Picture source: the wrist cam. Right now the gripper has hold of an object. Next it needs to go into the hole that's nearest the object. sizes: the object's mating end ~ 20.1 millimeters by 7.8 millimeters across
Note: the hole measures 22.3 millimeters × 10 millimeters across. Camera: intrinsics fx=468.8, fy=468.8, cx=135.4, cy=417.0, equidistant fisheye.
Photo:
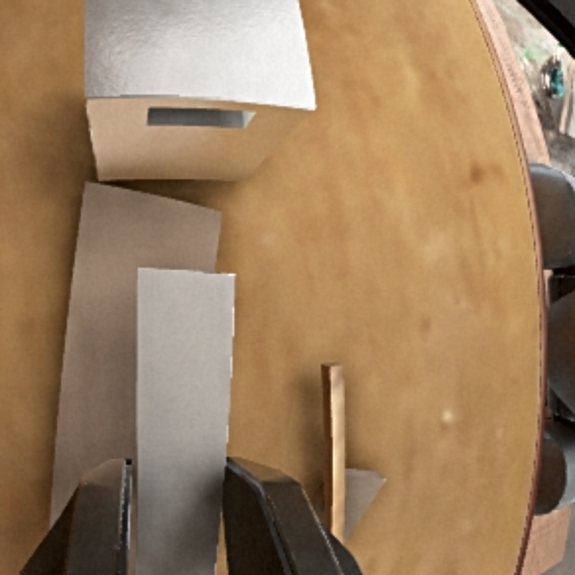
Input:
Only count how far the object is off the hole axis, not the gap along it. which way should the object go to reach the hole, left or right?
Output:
right
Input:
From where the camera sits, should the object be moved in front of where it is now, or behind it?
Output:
in front
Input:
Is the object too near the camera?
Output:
No
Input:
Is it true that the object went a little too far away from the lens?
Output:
Yes
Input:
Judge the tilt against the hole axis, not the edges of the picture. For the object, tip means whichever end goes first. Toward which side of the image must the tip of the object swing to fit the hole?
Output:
Left
